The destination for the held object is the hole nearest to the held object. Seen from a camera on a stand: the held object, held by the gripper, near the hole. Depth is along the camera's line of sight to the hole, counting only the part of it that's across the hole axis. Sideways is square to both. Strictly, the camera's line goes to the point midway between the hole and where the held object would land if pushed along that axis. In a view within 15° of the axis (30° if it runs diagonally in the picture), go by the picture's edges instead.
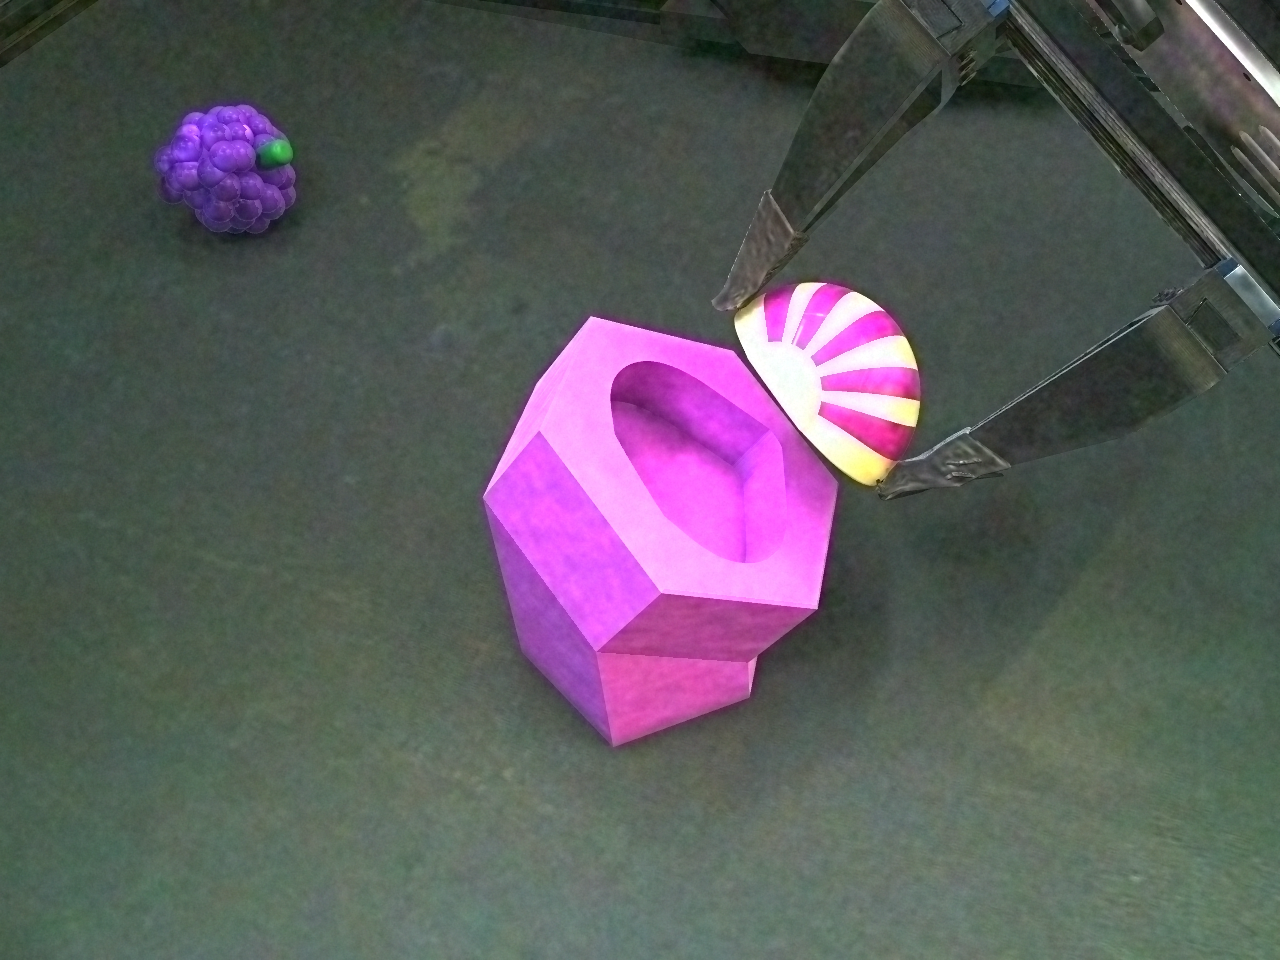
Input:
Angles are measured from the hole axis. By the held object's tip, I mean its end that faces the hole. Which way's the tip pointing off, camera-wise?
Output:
Toward the camera.
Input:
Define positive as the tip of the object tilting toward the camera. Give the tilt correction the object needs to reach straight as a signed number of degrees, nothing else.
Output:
-16
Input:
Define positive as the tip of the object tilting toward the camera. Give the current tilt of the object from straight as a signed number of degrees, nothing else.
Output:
16
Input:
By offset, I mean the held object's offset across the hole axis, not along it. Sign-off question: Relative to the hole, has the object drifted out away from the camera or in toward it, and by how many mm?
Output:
Out away from the camera, 18.4 mm
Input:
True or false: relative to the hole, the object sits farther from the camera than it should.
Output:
True
